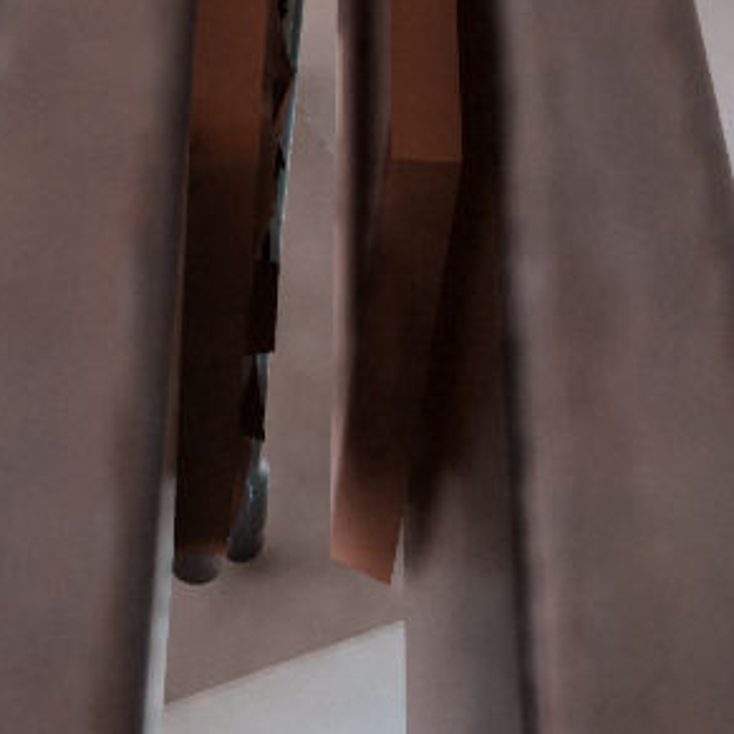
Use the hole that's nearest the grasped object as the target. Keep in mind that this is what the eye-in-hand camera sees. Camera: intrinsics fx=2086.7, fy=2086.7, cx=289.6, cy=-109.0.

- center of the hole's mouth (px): [195, 560]
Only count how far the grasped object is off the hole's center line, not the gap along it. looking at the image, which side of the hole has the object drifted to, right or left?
right
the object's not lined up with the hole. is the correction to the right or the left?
to the left
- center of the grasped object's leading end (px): [239, 548]
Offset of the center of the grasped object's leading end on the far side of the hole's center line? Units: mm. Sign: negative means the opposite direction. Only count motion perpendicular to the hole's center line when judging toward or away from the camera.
2
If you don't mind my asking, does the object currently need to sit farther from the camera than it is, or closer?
closer
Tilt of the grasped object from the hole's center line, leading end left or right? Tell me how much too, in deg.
1° right
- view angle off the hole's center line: 36°
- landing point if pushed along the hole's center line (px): [239, 549]
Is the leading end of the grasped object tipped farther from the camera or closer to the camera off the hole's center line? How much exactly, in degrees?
10° farther
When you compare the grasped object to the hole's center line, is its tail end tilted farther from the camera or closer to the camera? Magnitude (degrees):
10° closer
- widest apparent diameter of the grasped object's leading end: 45 px
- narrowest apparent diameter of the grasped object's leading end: 41 px
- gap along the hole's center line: 0 mm
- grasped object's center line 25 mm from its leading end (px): [253, 392]
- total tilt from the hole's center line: 10°
